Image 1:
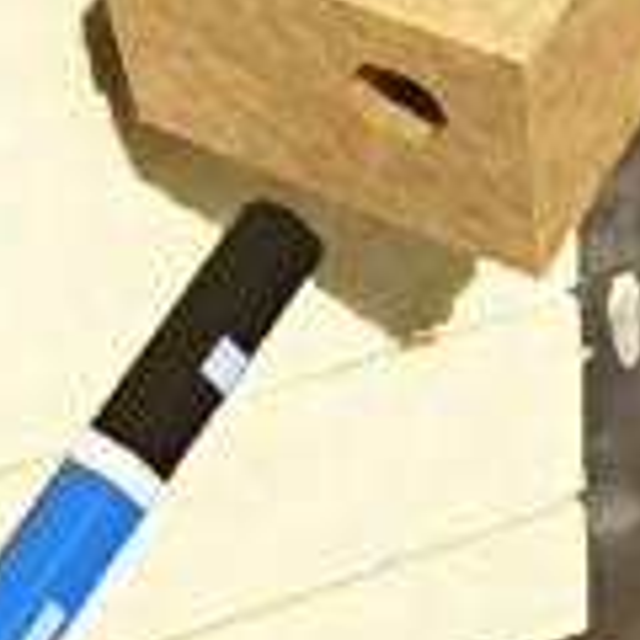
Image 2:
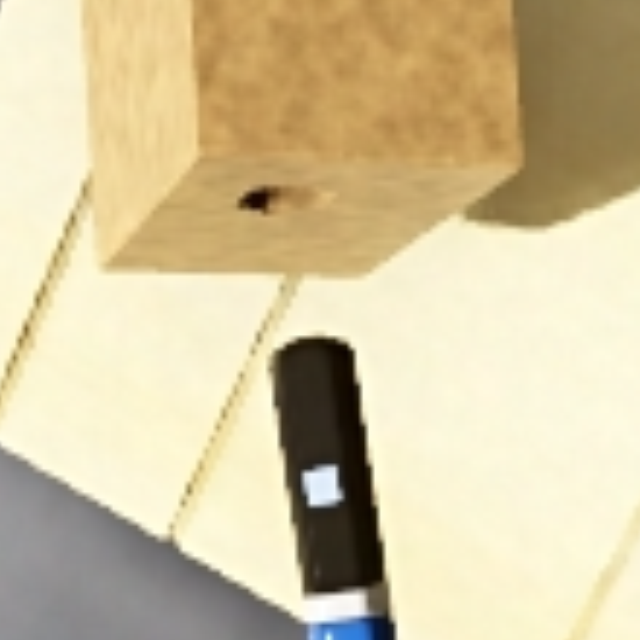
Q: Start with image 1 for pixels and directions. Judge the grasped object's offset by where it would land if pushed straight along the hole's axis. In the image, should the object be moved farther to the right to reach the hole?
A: Yes
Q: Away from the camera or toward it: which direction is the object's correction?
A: Toward the camera.
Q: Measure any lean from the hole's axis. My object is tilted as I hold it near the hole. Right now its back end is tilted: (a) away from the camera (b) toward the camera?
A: a
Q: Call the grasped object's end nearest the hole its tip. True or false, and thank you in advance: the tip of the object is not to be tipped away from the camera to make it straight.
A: False
